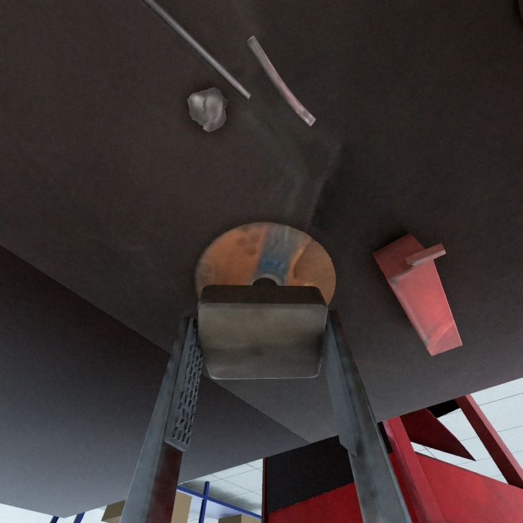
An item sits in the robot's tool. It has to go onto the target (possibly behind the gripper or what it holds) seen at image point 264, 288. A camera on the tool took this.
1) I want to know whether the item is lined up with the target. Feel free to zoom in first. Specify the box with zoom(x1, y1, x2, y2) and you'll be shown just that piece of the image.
zoom(110, 190, 390, 470)
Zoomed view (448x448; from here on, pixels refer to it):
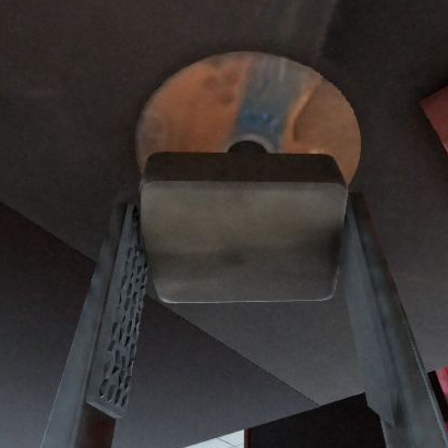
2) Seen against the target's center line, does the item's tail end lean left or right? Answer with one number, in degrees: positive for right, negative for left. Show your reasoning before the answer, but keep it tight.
Leading end at (241, 218)
10 mm back along its center line: (241, 242)
If it were straight, that would be at (240, 242)
The difference has a component of 0.9 px right
At about 3.17 px/mm, that's 0.9 / 3.17 = 0.3 mm
Its tail end leans asin(0.3 / 10) = 2° that way, so its leading end points left
=> 2
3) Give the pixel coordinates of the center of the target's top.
(246, 157)
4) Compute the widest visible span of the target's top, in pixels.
226 px
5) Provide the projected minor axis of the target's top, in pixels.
179 px
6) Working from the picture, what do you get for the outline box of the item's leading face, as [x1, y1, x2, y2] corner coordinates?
[132, 148, 346, 272]
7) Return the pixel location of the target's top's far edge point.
(244, 233)
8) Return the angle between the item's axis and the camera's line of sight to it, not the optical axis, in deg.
49 deg
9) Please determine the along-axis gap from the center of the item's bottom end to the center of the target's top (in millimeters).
32.0 mm
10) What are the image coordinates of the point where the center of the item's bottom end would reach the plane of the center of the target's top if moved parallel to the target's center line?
(243, 158)
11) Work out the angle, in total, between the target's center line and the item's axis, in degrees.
2 deg
